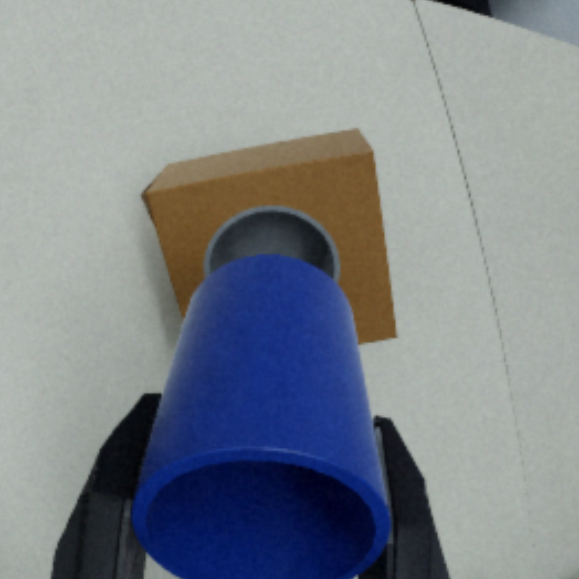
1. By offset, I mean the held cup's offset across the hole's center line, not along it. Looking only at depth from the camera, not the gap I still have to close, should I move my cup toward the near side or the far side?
Toward the far side.
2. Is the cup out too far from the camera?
No
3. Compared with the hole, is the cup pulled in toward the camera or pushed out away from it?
Pulled in
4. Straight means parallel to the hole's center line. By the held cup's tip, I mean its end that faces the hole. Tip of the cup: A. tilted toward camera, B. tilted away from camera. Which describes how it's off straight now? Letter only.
A
